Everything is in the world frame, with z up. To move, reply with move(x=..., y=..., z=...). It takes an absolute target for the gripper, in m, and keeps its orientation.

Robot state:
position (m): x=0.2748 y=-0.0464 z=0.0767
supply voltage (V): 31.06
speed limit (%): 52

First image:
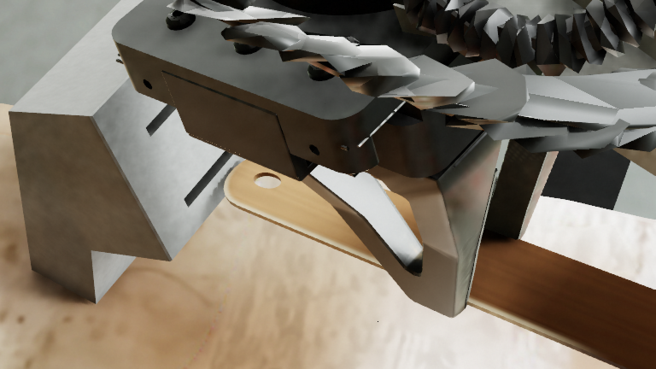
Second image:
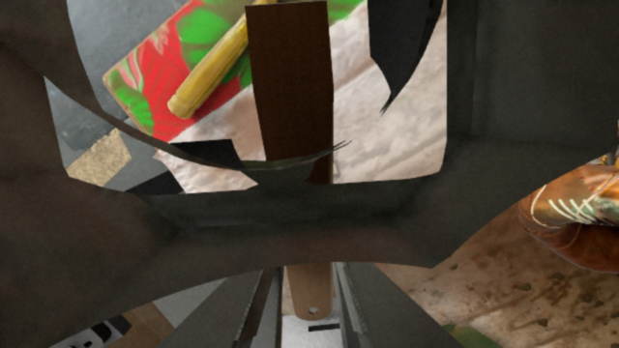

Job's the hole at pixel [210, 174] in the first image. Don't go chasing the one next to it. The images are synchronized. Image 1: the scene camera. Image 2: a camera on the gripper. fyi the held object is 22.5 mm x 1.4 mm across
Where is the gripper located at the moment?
x=0.2748 y=-0.0464 z=0.0767
